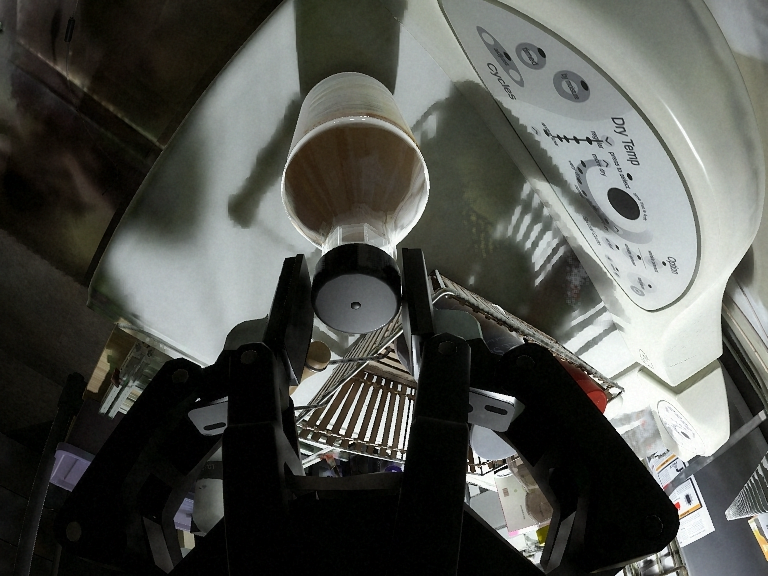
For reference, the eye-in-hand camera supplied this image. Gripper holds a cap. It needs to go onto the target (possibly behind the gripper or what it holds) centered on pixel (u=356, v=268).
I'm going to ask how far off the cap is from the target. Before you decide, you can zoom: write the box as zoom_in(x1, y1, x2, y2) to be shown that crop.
zoom_in(280, 200, 430, 350)
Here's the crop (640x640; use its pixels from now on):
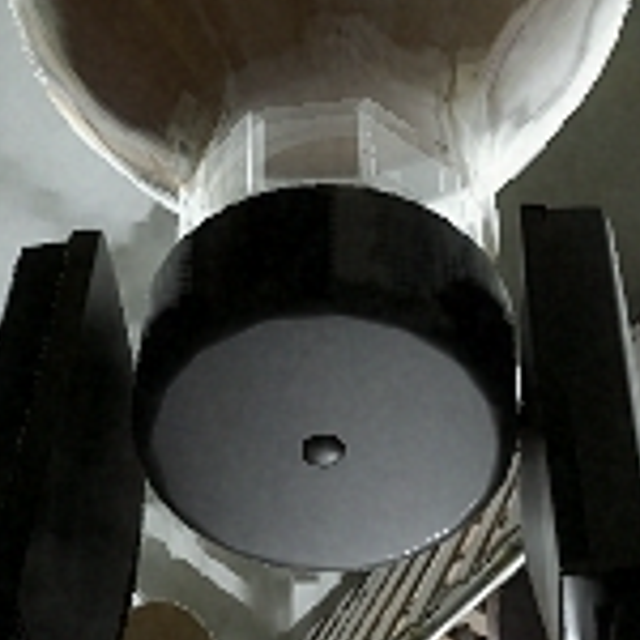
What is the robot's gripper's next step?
Tilt the cap's tail end 4.7° right, pivoting on its leading end. Shift the cap 0.2 cm toward the camera. Then guide it straight on.
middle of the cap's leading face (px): (327, 335)
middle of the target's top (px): (328, 290)
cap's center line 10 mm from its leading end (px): (322, 420)
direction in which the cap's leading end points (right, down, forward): [-0.01, -0.66, 0.75]
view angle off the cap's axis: 40.0°
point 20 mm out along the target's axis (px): (338, 467)
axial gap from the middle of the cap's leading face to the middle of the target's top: 0.3 cm
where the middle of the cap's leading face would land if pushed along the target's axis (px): (326, 310)
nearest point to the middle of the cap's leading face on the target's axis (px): (329, 315)
